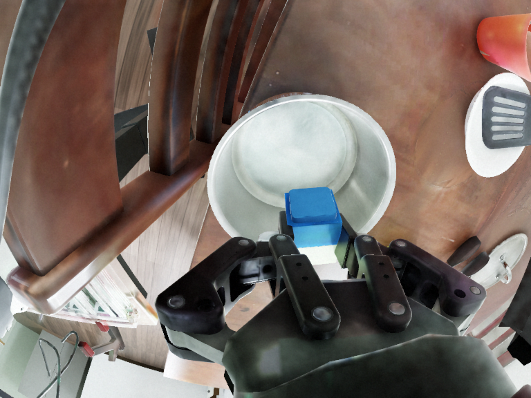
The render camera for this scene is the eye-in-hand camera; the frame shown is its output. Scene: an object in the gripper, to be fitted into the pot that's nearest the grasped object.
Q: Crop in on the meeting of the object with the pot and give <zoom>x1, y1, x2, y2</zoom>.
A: <zoom>140, 30, 470, 360</zoom>
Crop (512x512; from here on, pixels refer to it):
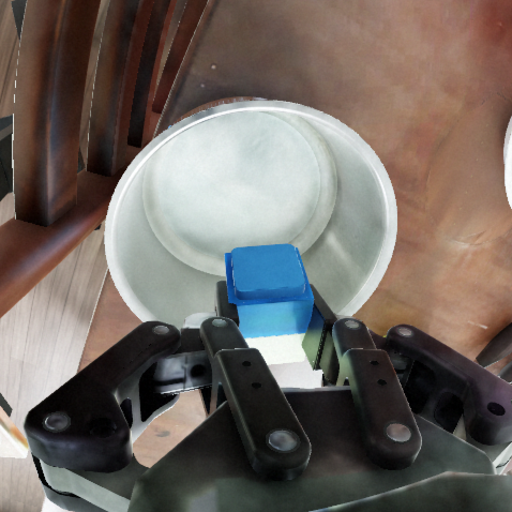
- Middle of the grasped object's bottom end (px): (261, 283)
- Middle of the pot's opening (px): (257, 253)
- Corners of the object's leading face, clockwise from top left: (224, 252), (297, 247), (292, 309), (228, 314)
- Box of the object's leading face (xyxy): [224, 247, 297, 314]
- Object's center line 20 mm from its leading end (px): (266, 315)
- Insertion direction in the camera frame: [-0.01, -0.56, 0.83]
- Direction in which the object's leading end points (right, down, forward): [0.00, -0.63, 0.78]
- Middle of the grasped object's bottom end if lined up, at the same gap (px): (264, 282)
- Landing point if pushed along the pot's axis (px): (254, 254)

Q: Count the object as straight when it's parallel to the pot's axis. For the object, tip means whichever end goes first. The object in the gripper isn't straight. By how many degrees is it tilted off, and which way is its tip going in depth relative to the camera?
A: 5°, tip toward the camera

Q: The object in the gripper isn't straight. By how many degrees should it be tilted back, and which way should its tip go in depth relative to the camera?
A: 5°, tip away from the camera

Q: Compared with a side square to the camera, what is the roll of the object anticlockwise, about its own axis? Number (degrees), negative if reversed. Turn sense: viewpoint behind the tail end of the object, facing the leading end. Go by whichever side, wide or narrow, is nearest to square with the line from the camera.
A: -8

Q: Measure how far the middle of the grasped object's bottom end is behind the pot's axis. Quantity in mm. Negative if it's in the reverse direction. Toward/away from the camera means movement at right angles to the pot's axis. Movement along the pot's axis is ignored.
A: 0.2

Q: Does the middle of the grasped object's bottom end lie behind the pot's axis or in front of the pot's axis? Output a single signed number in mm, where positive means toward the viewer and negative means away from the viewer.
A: -0.2

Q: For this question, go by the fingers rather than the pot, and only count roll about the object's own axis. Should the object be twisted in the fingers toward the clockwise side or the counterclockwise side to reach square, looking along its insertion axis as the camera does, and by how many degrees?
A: the clockwise side, 8 degrees

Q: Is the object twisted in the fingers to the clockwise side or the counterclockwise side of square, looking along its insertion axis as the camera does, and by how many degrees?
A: the counterclockwise side, 8 degrees

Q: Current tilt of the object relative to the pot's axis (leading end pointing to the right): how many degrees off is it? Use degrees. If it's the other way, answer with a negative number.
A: 2

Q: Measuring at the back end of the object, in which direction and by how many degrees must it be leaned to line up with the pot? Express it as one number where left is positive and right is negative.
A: -2°
